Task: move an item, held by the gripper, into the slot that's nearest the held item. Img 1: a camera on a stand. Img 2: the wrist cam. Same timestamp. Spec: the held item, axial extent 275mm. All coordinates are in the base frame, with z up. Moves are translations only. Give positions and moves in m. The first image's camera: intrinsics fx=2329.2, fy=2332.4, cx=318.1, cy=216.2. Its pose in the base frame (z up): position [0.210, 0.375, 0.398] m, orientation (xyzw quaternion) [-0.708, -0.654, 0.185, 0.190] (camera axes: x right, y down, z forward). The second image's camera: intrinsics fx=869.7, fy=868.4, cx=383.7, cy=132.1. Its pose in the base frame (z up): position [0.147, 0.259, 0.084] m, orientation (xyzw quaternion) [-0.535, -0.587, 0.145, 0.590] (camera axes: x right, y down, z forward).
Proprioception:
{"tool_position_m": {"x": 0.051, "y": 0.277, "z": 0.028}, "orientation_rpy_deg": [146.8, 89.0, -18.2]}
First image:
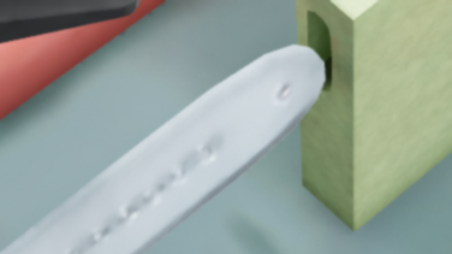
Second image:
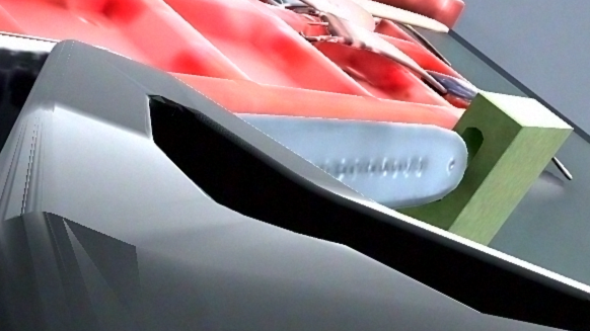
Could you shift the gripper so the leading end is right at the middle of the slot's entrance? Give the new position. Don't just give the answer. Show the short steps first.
Now at {"x": 0.051, "y": 0.277, "z": 0.028}
Move by {"x": -0.003, "y": 0.000, "z": -0.002}
x: 0.051 - 0.003 = 0.048
y: 0.277 + 0.000 = 0.277
z: 0.028 - 0.002 = 0.026
=> {"x": 0.048, "y": 0.277, "z": 0.026}
